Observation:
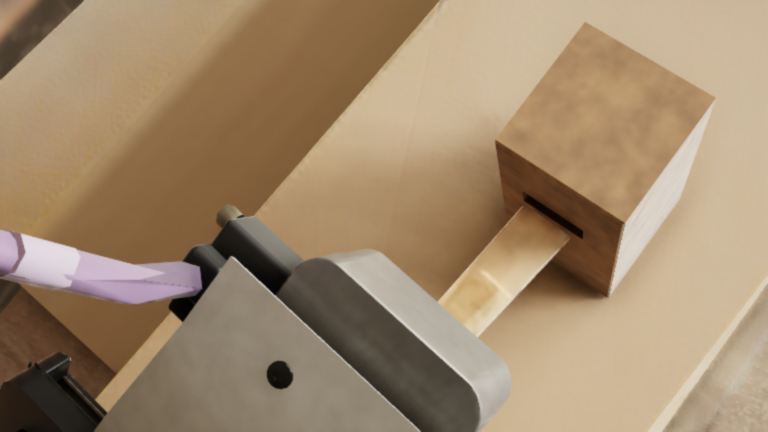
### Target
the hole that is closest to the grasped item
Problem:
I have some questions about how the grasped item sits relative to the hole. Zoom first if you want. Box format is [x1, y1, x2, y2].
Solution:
[430, 130, 640, 340]
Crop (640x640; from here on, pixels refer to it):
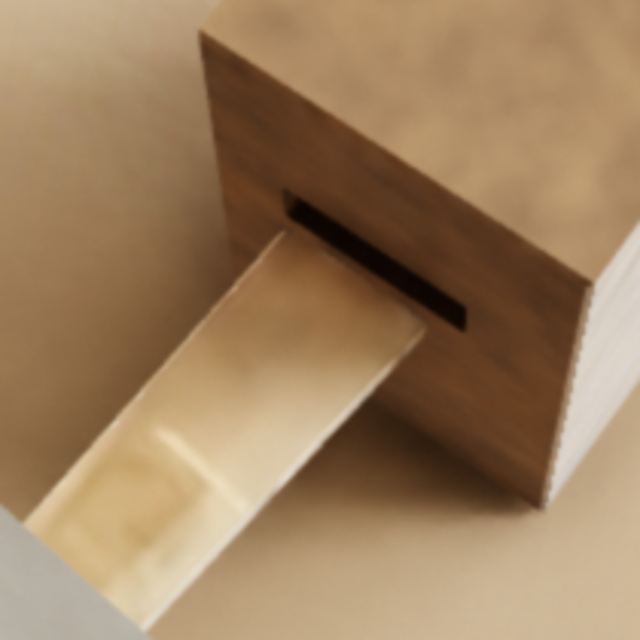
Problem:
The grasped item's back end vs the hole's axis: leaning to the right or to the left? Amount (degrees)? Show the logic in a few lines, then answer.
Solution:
Leading end at (363, 275)
30 mm back along its center line: (158, 506)
If it were straight, that would be at (180, 522)
The difference has a component of 26.9 px to the left
At about 10.6 px/mm, that's 26.9 / 10.6 = 2.5 mm
Its back end leans asin(2.5 / 30) = 5° that way, so its leading end points to the right
Answer: left, 5°
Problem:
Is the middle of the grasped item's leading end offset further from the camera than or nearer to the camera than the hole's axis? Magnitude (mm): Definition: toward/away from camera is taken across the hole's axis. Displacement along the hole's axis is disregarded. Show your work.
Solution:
Leading end at (363, 275), hole at (373, 260)
Gap along the axis ≈ 2.3 mm
Pushed straight in, it lands at (377, 256)
Its miss has a component of 4.8 px nearer to the camera
Scale that way ≈ 2.54 px/mm
Offset = 4.8 / 2.54 = 1.9 mm
Answer: nearer, 1.9 mm
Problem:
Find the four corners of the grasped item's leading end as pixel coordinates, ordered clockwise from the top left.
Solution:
(299, 217), (429, 322), (427, 332), (299, 228)
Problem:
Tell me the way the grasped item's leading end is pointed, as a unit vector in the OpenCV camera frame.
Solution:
[0.67, -0.73, 0.11]
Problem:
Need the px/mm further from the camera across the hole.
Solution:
2.5
